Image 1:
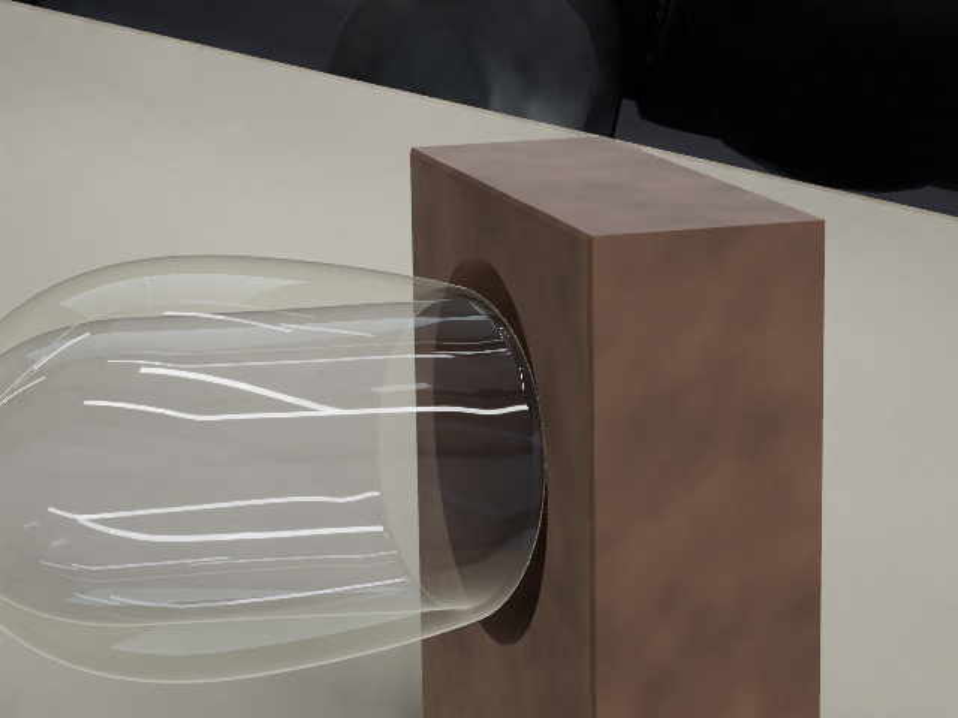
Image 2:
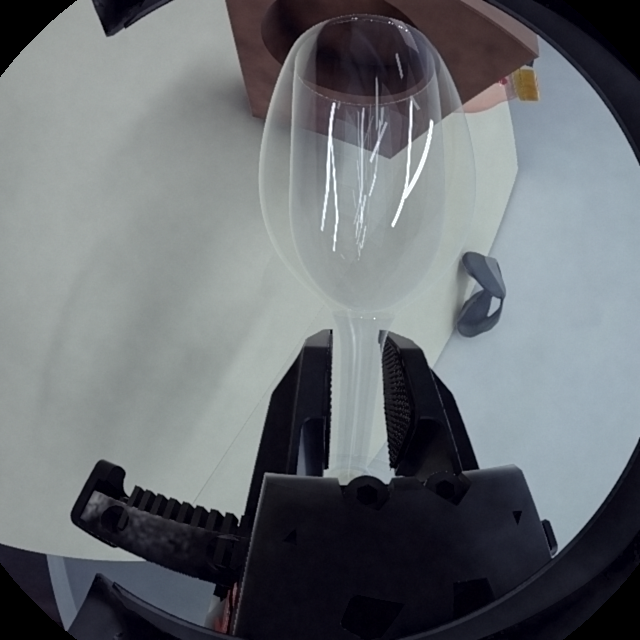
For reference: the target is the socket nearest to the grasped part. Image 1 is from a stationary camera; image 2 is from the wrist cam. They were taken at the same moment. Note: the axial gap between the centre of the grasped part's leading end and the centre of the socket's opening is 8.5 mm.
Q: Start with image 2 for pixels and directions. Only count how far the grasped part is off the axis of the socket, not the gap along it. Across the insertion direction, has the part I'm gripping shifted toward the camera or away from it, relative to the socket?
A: It has shifted toward the camera.
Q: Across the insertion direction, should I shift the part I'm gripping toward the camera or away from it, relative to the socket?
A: I should shift it away from the camera.
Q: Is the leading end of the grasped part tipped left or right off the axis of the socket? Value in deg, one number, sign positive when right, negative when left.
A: -14
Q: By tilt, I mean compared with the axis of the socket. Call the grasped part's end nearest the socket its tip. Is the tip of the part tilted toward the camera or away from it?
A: away
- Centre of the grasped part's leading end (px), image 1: [457, 453]
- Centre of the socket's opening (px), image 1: [486, 450]
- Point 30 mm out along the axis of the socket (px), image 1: [321, 465]
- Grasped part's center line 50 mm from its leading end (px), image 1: [193, 468]
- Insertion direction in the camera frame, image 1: [0.96, -0.08, 0.28]
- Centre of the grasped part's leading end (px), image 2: [365, 67]
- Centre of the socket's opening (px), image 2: [342, 49]
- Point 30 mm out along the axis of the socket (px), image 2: [320, 100]
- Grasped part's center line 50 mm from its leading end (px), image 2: [367, 175]
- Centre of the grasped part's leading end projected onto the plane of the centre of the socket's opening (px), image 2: [370, 54]
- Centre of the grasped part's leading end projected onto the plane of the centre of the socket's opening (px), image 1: [504, 449]
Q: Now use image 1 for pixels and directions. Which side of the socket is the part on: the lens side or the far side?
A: the lens side
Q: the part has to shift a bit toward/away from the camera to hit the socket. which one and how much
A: away, 11.4 mm
